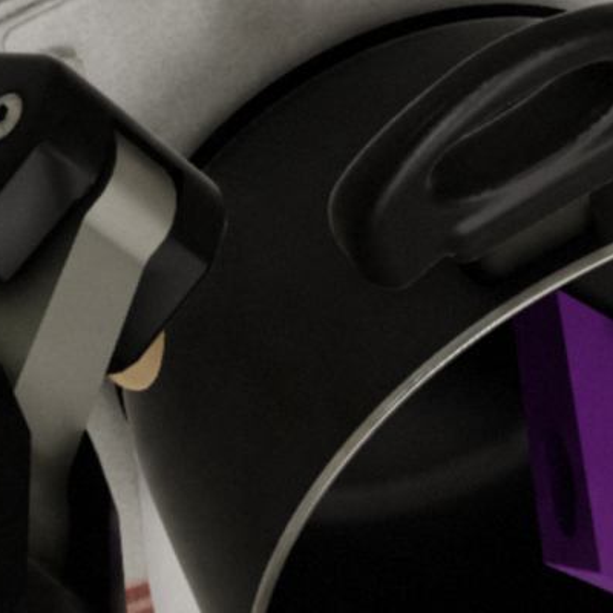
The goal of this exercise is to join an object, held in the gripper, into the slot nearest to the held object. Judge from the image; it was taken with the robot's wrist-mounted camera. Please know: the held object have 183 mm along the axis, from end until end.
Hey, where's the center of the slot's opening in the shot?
[561, 479]
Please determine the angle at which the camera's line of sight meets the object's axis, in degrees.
33.5
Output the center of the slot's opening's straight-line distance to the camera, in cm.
44.0 cm
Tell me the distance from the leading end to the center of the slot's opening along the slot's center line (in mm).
173.7
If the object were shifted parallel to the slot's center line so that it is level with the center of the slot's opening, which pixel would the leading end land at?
[564, 523]
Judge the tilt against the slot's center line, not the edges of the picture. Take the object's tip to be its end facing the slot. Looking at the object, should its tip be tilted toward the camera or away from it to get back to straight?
toward
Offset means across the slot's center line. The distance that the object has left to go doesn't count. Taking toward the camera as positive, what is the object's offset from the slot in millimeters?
2.7 mm
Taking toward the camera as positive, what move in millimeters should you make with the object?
-2.7 mm
